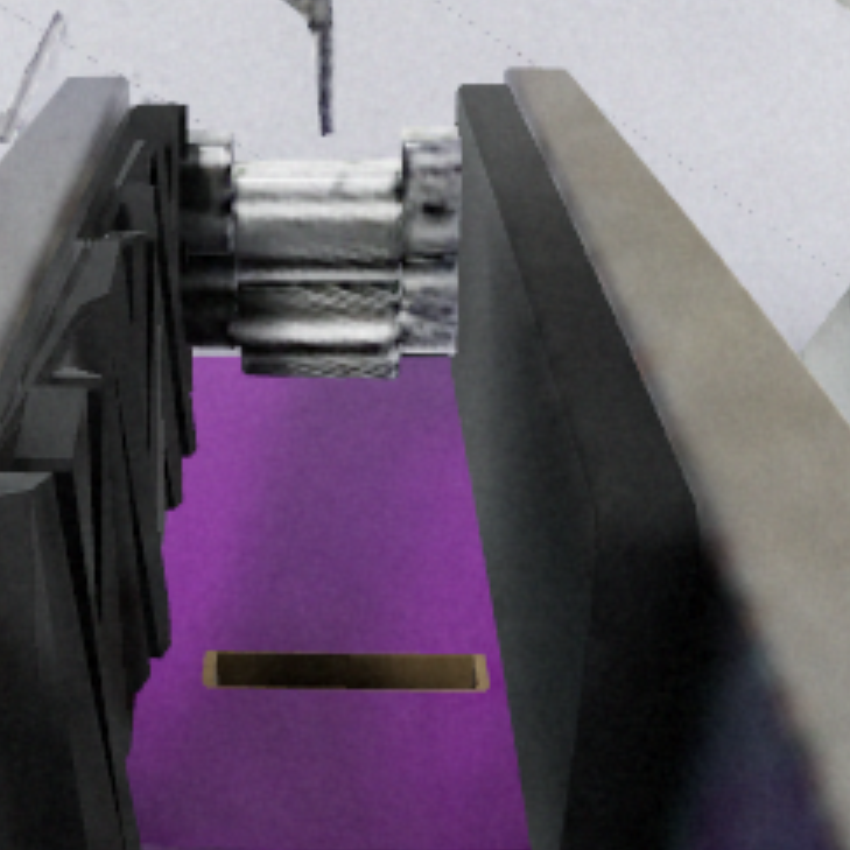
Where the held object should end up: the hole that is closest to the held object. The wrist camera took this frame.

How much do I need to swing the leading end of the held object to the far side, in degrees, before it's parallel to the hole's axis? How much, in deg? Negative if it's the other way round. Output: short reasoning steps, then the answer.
If it were straight, the held object would be seen about 67° from end-on
It's seen about 61° from end-on
Its back end leans 67 - 61 = 6° to the near side, so its leading end points to the far side
Final answer: -6
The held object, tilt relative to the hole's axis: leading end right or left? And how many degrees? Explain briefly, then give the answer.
Leading end at (320, 373)
10 mm back along its center line: (319, 225)
If it were straight, that would be at (322, 219)
The difference has a component of 2.6 px left
At about 16.77 px/mm, that's 2.6 / 16.77 = 0.2 mm
Its back end leans asin(0.2 / 10) = 1° that way, so its leading end points right
Final answer: 1° right
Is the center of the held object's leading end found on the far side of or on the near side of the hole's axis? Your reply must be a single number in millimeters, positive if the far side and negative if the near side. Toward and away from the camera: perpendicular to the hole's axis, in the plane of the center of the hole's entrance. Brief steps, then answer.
Leading end at (320, 373), hole at (345, 671)
Gap along the axis ≈ 24.0 mm
Pushed straight in, it lands at (316, 686)
Its miss has a component of 16.0 px to the near side
Scale that way ≈ 8.14 px/mm
Offset = 16.0 / 8.14 = 2.0 mm
Final answer: -2.0
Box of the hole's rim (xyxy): [212, 652, 478, 689]
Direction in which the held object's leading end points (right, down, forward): [0.03, 0.88, 0.48]
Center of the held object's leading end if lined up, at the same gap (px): (352, 361)
